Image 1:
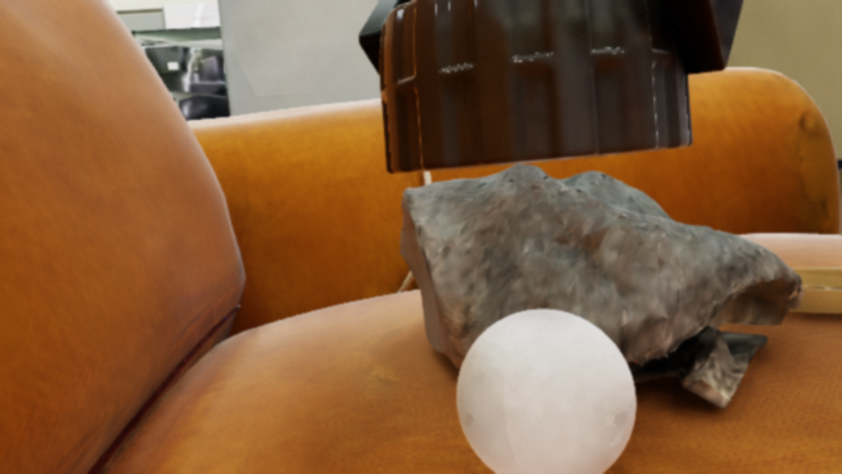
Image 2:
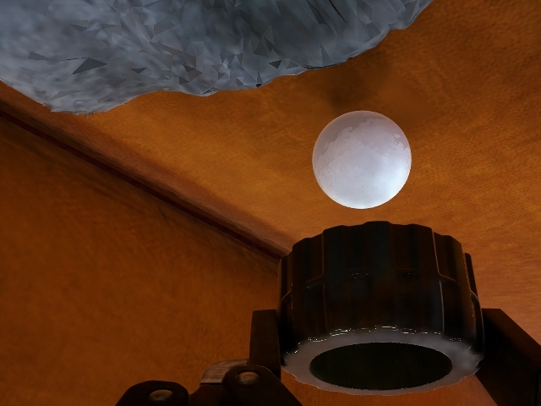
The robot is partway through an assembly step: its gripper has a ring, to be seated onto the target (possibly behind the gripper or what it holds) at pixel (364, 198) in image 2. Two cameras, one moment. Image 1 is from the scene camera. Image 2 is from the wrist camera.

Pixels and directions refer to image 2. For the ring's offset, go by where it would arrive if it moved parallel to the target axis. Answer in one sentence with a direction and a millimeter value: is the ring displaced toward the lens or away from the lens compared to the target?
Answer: It is displaced 2.6 mm toward the lens.
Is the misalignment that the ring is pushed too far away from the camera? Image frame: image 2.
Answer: No
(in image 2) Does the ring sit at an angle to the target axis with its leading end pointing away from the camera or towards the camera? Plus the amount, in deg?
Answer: away, 1°
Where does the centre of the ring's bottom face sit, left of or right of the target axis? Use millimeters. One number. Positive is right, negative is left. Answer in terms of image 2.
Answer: 0.4
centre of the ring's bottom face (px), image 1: [534, 162]
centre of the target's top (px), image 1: [538, 312]
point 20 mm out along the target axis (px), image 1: [532, 218]
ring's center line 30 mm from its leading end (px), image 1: [523, 15]
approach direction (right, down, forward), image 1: [0.09, 0.99, 0.11]
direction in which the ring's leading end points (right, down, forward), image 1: [0.09, 0.99, 0.09]
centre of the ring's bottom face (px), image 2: [371, 272]
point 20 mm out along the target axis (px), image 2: [368, 245]
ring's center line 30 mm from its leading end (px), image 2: [378, 363]
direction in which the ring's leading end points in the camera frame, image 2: [0.05, -0.81, 0.59]
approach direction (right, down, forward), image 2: [0.04, -0.81, 0.58]
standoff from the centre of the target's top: 31.4 mm
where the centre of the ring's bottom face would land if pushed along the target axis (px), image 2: [365, 194]
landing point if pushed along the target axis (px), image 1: [543, 309]
